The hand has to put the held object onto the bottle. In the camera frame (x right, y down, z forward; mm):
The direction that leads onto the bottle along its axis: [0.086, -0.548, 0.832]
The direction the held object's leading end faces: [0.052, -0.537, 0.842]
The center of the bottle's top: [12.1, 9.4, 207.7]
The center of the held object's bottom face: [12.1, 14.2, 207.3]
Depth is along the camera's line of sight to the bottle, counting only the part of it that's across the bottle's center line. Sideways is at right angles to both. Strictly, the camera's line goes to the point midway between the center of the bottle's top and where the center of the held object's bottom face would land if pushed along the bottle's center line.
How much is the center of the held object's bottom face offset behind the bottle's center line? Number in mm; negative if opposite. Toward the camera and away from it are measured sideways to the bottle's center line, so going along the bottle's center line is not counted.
3.8

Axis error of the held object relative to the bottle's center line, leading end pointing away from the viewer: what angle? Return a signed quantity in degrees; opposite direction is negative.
1

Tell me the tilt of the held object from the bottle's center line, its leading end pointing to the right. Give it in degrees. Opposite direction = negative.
-2
